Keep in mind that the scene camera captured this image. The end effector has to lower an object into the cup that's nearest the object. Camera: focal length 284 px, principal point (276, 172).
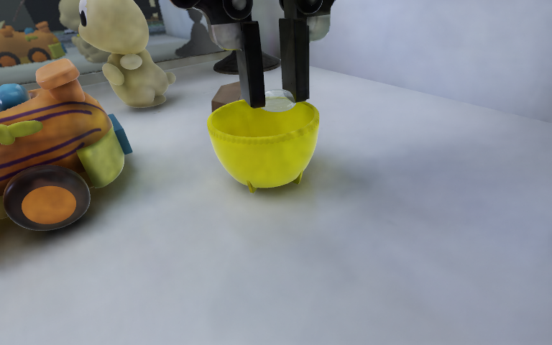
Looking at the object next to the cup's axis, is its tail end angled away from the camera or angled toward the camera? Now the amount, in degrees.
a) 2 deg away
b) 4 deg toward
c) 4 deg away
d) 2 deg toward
b
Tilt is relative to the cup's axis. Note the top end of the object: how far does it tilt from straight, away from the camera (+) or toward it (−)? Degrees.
-4°
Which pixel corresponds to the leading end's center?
(277, 105)
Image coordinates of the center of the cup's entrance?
(262, 114)
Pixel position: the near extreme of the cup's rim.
(263, 136)
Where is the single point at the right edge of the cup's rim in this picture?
(314, 110)
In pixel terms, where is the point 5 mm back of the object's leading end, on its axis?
(276, 96)
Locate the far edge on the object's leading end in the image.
(276, 98)
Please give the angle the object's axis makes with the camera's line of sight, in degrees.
66 deg
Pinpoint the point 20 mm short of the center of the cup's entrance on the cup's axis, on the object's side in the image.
(259, 74)
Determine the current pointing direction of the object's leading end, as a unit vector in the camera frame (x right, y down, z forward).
[0.03, 0.79, 0.61]
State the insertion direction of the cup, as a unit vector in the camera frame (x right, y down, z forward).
[0.06, 0.84, 0.55]
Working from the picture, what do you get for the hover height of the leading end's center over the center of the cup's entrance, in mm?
3.6 mm
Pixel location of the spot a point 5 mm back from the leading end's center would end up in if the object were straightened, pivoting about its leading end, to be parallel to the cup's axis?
(276, 96)
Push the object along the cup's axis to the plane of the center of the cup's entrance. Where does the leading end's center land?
(277, 112)
